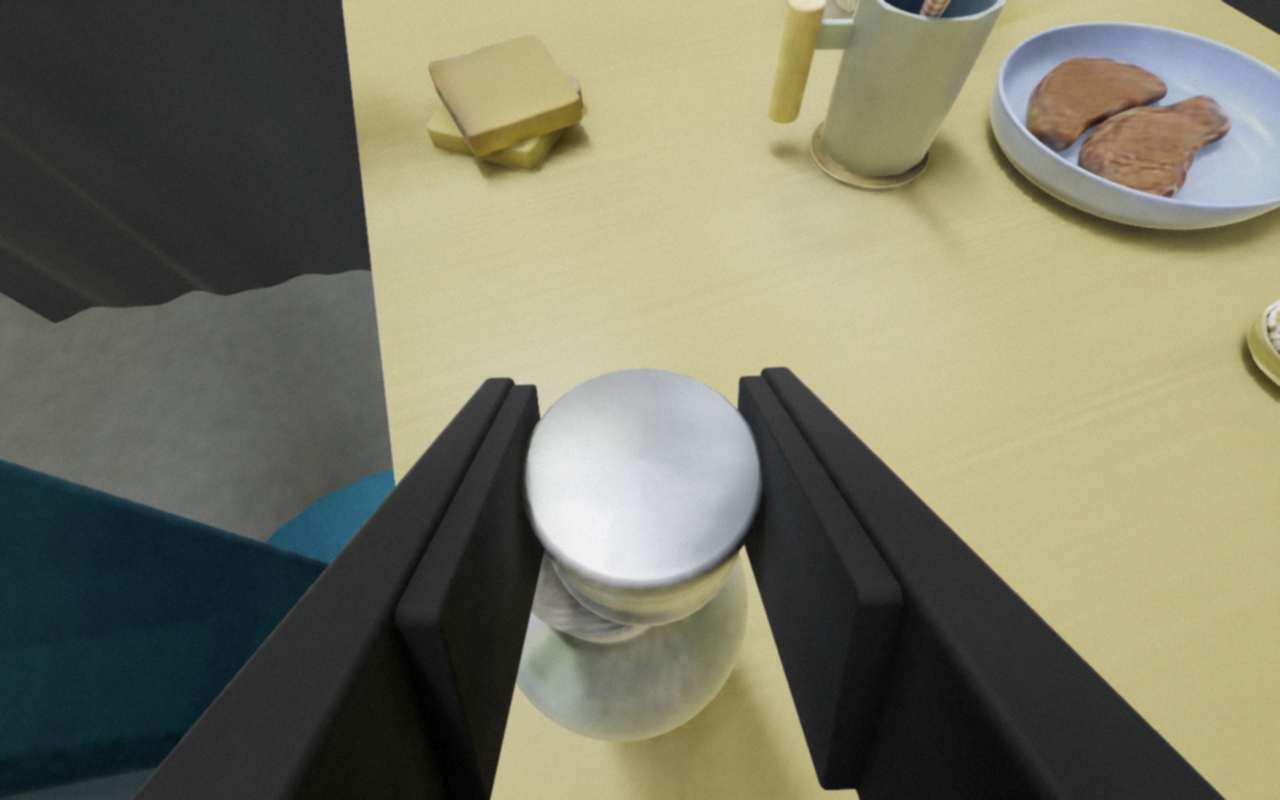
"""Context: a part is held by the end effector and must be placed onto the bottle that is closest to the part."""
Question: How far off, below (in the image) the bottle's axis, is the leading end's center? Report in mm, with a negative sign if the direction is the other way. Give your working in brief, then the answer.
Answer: Leading end at (643, 526), bottle at (594, 541)
Gap along the axis ≈ 1.9 mm
Pushed straight on, it lands at (643, 529)
Its miss has a component of 11.2 px up in the image
Scale that way ≈ 6.46 px/mm
Offset = 11.2 / 6.46 = 1.7 mm
So: -1.7
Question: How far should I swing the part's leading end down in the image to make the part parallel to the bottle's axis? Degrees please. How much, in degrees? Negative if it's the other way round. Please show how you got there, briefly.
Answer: Leading end at (643, 526)
20 mm back along its center line: (642, 469)
If it were straight, that would be at (638, 485)
The difference has a component of 16.1 px up in the image
At about 7.98 px/mm, that's 16.1 / 7.98 = 2.0 mm
Its tail end leans asin(2.0 / 20) = 6° that way, so its leading end points down in the image
So: -6
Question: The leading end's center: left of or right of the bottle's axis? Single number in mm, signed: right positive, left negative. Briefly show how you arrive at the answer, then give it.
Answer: Leading end at (643, 526), bottle at (594, 541)
Gap along the axis ≈ 1.9 mm
Pushed straight on, it lands at (643, 529)
Its miss has a component of 49.2 px right
Scale that way ≈ 6.4 px/mm
Offset = 49.2 / 6.4 = 7.7 mm
So: 7.7
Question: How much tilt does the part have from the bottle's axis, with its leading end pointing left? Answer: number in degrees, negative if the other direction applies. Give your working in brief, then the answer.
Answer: Leading end at (643, 526)
20 mm back along its center line: (642, 469)
If it were straight, that would be at (638, 485)
The difference has a component of 3.7 px right
At about 8.34 px/mm, that's 3.7 / 8.34 = 0.4 mm
Its tail end leans asin(0.4 / 20) = 1° that way, so its leading end points left
So: 1
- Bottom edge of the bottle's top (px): (590, 637)
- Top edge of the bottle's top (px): (597, 458)
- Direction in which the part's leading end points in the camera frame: [0.02, 0.55, 0.83]
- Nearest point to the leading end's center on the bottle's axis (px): (593, 538)
